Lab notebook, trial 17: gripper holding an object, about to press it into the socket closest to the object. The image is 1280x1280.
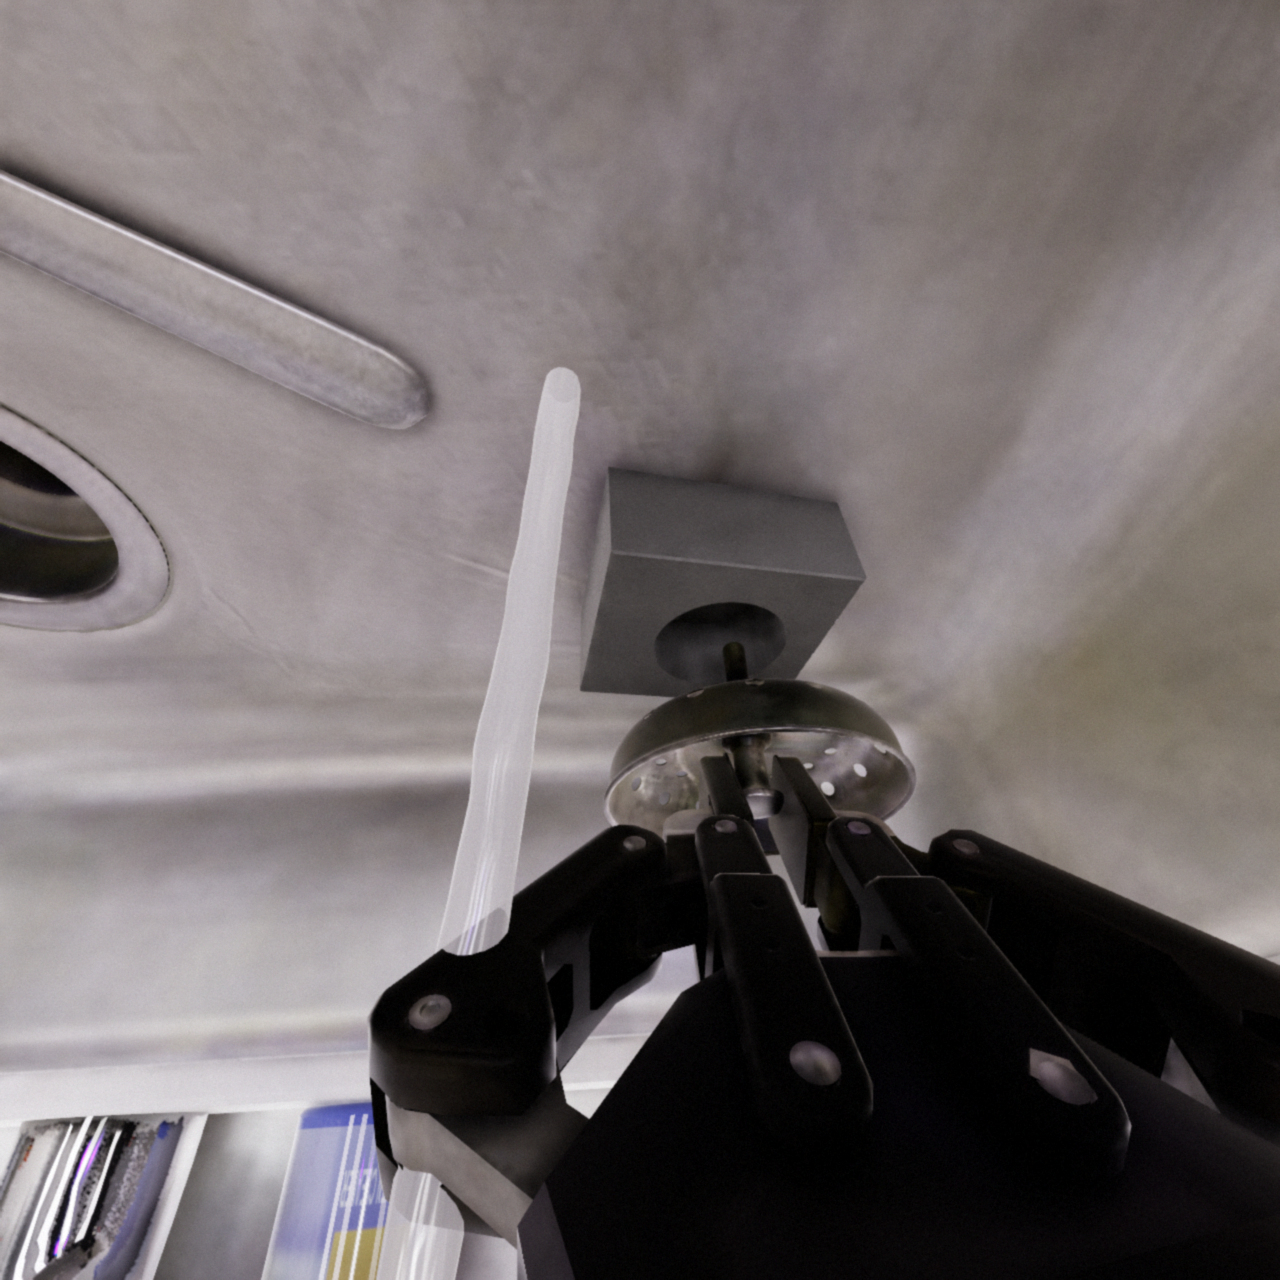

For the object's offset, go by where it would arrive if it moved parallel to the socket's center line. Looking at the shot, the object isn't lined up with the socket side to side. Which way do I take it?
Left
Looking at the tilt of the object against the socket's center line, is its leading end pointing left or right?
Right
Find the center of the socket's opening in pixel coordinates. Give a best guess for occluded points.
(719, 646)
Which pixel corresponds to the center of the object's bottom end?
(732, 646)
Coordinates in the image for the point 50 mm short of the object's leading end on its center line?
(754, 799)
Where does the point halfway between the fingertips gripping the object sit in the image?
(748, 788)
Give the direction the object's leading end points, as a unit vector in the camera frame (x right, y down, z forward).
[-0.02, -0.78, 0.62]
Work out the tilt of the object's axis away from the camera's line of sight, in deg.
53°
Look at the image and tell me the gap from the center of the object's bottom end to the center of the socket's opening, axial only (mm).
0.7 mm
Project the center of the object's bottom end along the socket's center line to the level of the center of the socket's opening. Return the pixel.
(732, 644)
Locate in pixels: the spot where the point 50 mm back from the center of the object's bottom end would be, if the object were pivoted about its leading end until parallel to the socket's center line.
(761, 799)
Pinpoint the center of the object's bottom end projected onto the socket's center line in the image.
(720, 648)
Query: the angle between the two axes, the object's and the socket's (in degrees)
2°
